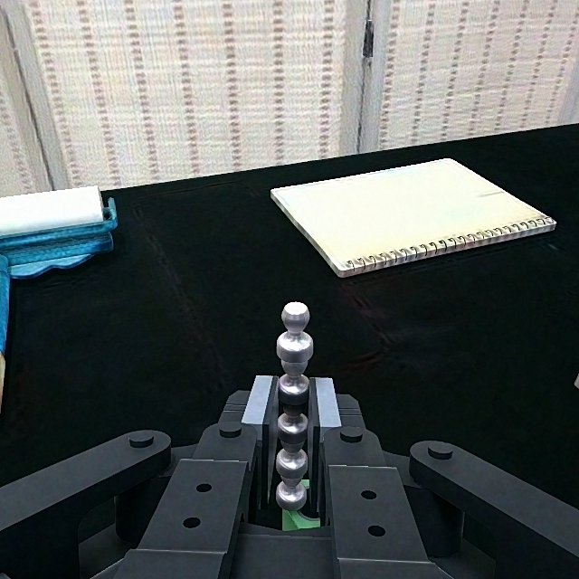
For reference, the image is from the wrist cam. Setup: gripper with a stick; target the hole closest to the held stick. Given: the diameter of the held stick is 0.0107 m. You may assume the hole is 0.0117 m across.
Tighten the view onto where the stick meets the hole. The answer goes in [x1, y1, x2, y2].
[230, 390, 380, 540]
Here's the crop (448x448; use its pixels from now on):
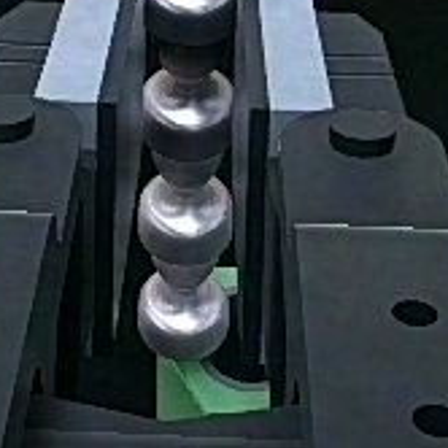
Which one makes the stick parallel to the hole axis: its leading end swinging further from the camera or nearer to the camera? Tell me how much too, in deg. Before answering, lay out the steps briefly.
If it were straight, the stick would be seen about 31° from end-on
It's seen about 39° from end-on
Its upper end leans 39 - 31 = 8° further from the camera, so its leading end points nearer to the camera
=> 8° further
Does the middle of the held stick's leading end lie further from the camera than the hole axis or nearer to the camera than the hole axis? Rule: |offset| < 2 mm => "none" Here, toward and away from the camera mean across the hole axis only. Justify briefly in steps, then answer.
Leading end at (183, 324), hole at (249, 336)
Gap along the axis ≈ 2.5 mm
Pushed straight in, it lands at (182, 336)
Its miss has a component of 3.8 px nearer to the camera
Scale that way ≈ 7.76 px/mm
Offset = 3.8 / 7.76 = 0.5 mm
=> none
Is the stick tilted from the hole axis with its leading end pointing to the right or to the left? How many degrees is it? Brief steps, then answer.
Leading end at (183, 324)
30 mm back along its center line: (187, 138)
If it were straight, that would be at (185, 166)
The difference has a component of 0.1 px to the right
At about 9.26 px/mm, that's 0.1 / 9.26 = 0.0 mm
Its upper end leans asin(0.0 / 30) = 0° that way
=> 0°
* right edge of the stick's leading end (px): (228, 327)
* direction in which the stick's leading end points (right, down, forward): [-0.02, 0.88, 0.48]
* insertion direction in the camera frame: [-0.01, 0.81, 0.59]
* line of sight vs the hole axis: 31°
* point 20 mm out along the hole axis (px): (256, 236)
